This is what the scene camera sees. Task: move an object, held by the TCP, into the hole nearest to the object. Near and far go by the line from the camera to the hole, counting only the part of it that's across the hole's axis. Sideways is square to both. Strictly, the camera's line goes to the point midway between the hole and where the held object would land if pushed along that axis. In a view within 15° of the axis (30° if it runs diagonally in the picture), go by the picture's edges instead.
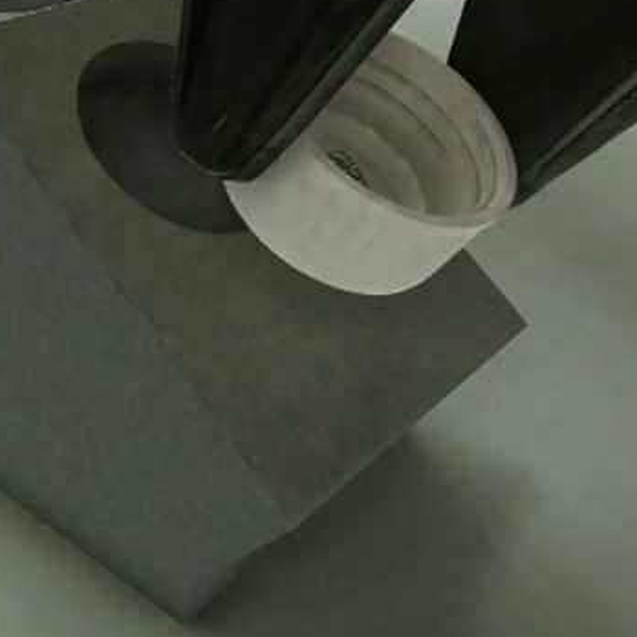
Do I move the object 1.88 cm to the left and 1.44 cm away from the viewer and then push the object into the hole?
Not yet. Tilt the object's rear end 5° to the right, pivoting on its leading end. Then make that move, and guide it straight in.

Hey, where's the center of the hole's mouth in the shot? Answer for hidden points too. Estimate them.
[185, 132]

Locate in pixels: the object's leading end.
[326, 196]

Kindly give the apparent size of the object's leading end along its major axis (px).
251

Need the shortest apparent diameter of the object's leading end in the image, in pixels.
153

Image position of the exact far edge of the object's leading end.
[369, 140]

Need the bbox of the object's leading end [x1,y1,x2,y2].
[214, 104, 434, 299]

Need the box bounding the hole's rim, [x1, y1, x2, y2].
[76, 40, 287, 233]

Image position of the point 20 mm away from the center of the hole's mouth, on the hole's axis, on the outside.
[263, 35]

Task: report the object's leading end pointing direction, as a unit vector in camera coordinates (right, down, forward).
[-0.34, 0.55, 0.76]

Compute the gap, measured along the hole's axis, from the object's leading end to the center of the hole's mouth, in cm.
1.89

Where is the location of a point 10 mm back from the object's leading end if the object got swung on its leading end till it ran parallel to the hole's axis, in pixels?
[380, 145]

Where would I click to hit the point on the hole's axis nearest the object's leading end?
[258, 41]

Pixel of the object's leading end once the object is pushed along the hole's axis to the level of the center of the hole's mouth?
[240, 278]
